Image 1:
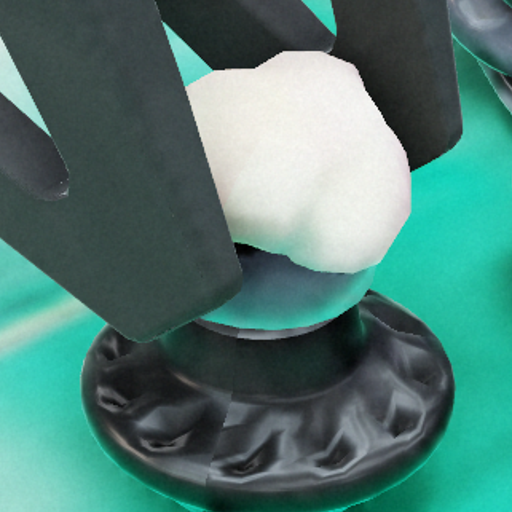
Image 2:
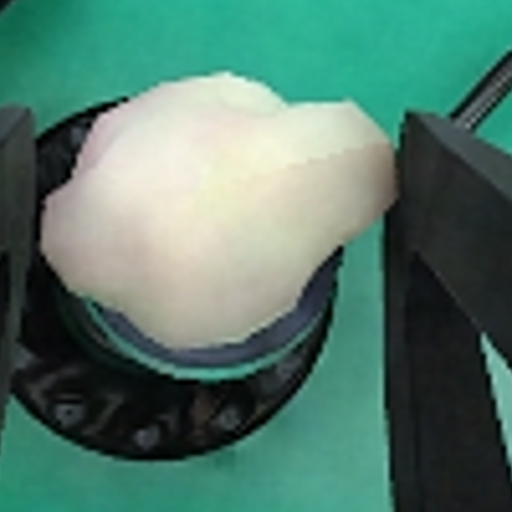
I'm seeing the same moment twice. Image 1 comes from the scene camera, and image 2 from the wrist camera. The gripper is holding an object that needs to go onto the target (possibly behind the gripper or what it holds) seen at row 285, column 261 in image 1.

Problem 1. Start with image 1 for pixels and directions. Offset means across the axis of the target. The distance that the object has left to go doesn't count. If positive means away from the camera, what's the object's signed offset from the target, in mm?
-5.2 mm

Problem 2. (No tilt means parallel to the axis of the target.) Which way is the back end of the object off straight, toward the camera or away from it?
Toward the camera, by 5.8°.

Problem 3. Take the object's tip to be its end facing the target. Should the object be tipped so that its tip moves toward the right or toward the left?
Its tip should move toward the right.

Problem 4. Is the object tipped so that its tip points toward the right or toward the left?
Its tip points toward the left.

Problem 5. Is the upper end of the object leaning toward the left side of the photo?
No

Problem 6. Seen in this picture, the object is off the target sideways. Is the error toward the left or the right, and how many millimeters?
Toward the left, 1.5 mm

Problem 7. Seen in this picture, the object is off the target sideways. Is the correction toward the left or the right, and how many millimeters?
Toward the right, 1.5 mm
